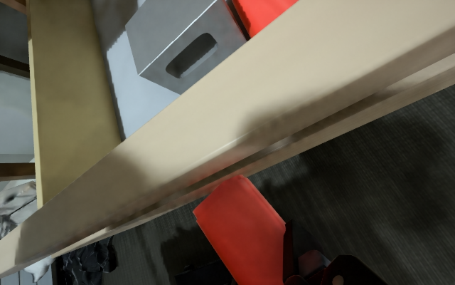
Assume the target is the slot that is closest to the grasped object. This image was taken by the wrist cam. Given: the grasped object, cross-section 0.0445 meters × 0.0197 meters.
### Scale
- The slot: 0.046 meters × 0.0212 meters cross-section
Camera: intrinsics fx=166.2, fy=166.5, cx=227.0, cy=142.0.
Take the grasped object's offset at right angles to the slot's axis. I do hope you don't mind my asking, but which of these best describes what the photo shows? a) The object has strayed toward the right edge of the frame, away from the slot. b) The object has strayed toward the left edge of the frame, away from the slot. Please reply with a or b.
b
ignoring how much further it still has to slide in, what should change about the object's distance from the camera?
make it closer
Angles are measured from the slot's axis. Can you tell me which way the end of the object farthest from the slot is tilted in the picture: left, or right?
Right
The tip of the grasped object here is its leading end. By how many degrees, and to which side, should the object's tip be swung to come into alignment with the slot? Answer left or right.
18 degrees, right
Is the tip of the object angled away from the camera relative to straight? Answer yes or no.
yes
